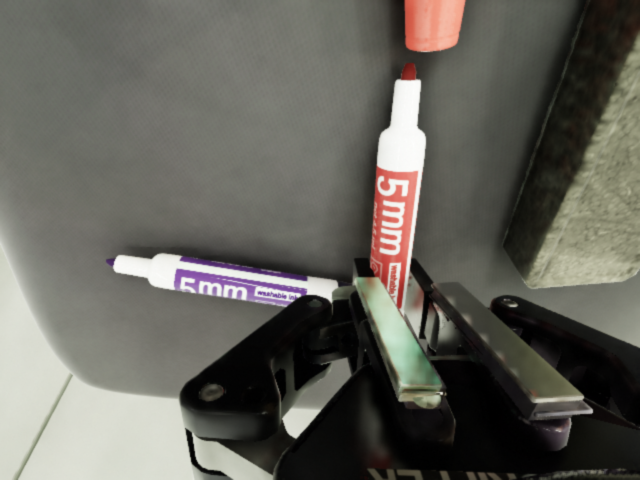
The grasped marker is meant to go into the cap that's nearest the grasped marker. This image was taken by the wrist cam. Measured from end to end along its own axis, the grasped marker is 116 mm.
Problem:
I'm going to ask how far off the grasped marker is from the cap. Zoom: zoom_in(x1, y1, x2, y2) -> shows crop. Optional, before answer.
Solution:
zoom_in(310, 0, 490, 180)
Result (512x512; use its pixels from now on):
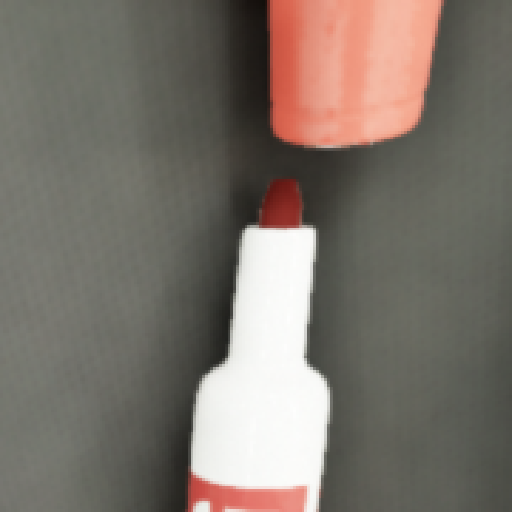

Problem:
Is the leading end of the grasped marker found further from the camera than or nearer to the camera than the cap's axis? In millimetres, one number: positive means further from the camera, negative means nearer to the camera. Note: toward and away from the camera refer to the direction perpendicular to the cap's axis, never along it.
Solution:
4

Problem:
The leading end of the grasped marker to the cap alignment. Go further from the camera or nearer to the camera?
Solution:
nearer

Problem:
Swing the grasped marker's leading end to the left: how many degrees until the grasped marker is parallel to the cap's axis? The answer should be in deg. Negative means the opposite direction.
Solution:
3

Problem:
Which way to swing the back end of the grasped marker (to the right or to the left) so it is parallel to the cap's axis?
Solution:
right

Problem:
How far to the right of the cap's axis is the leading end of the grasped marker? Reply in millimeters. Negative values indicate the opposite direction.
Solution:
-6

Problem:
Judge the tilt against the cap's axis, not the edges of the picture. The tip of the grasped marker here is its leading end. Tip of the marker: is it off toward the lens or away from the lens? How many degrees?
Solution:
Away from the lens, 14°

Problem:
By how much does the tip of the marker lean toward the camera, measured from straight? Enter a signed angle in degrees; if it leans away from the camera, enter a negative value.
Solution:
-14°

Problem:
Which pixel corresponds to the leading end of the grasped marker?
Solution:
(283, 180)

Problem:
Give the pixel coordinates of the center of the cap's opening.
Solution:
(344, 127)

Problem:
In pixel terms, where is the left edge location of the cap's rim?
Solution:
(280, 131)

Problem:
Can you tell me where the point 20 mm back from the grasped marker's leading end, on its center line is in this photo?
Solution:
(266, 354)

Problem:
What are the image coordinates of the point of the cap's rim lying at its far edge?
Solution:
(344, 110)

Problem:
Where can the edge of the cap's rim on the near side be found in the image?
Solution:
(344, 144)

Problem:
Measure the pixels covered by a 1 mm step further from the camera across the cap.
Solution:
2.5

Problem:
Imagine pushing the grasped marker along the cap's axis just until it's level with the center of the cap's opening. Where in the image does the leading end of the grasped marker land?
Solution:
(286, 121)

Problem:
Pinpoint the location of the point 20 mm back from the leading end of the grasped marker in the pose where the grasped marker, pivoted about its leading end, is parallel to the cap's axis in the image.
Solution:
(276, 342)

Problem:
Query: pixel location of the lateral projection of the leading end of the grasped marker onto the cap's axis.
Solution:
(339, 188)
